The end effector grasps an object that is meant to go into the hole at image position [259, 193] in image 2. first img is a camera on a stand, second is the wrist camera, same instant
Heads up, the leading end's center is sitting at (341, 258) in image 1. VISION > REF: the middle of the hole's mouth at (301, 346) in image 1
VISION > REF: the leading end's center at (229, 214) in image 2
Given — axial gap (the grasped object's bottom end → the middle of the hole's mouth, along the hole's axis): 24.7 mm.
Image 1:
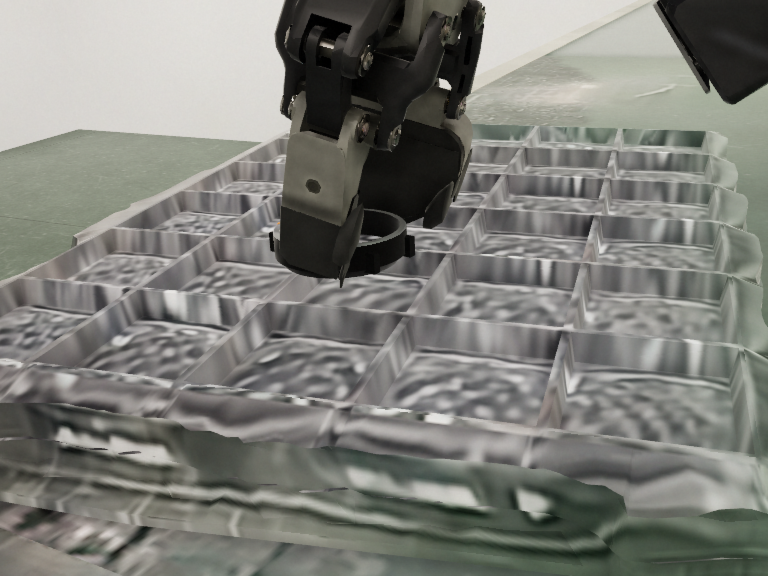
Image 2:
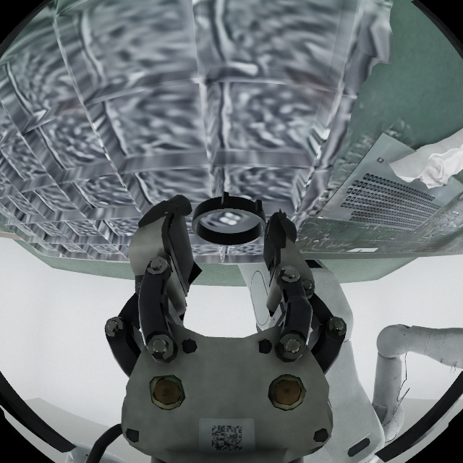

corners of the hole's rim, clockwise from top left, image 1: (183, 381), (267, 302), (404, 315), (344, 401)
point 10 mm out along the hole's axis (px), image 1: (299, 319)
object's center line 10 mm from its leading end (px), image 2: (228, 228)
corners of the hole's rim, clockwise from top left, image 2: (213, 167), (310, 169), (292, 214), (218, 214)
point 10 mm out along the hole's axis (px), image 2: (260, 204)
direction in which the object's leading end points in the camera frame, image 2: [0.01, -0.88, 0.48]
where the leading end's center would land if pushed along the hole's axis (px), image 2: (229, 186)
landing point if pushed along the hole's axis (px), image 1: (345, 321)

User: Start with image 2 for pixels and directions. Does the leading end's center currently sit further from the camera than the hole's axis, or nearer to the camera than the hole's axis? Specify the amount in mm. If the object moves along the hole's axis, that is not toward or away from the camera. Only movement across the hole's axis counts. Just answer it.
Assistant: 9.8 mm nearer

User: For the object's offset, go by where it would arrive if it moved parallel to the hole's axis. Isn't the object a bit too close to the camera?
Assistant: Yes

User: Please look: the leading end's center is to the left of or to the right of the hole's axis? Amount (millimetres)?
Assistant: 22.3 mm left

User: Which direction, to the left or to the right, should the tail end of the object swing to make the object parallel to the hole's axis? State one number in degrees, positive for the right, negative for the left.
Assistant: 1
